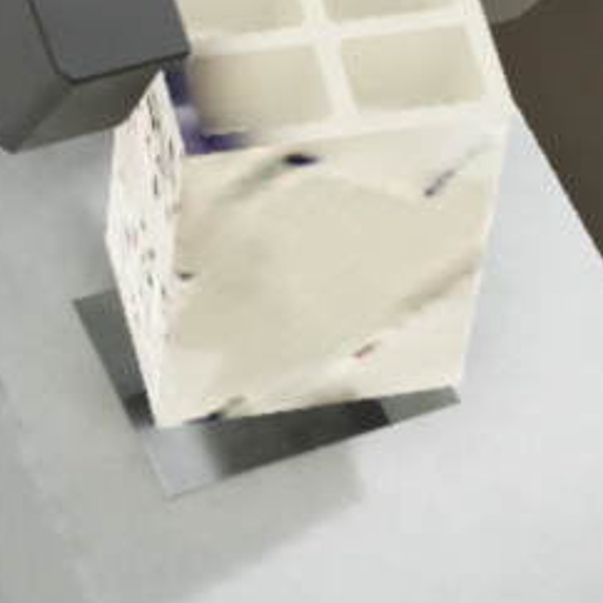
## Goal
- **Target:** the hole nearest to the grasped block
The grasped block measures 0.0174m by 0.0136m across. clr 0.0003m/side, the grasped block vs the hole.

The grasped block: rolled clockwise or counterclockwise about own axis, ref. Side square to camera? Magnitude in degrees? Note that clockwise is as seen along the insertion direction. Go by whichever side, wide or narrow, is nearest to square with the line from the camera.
counterclockwise, 20°
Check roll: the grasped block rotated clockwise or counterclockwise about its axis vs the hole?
clockwise
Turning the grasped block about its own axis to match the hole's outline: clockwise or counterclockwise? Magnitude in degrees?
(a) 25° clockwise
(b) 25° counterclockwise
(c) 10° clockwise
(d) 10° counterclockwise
d
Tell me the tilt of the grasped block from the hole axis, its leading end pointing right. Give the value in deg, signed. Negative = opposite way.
0
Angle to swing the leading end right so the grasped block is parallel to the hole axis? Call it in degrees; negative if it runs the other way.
0
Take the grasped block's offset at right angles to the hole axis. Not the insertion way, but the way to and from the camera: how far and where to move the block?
1.4 mm farther from the camera
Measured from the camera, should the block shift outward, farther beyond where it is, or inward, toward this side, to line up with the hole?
Outward
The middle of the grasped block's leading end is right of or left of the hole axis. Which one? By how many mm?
right, 0.7 mm
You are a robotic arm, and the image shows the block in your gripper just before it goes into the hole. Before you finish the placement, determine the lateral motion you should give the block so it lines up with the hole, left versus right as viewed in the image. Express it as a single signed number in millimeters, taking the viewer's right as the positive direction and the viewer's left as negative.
-0.7 mm
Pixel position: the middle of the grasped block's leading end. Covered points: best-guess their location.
(283, 308)
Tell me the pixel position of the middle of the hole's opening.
(265, 351)
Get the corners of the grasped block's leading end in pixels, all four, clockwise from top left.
(103, 232), (404, 191), (464, 383), (157, 429)
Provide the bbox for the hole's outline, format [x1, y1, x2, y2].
[70, 213, 460, 496]
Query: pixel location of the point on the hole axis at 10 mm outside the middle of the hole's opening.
(279, 248)
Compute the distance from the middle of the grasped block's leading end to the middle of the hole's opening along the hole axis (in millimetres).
6.4 mm
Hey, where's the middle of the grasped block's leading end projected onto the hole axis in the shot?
(274, 285)
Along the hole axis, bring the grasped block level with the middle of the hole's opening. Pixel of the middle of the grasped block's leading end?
(274, 373)
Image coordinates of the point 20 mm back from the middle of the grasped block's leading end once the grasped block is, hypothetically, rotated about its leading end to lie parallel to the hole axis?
(312, 87)
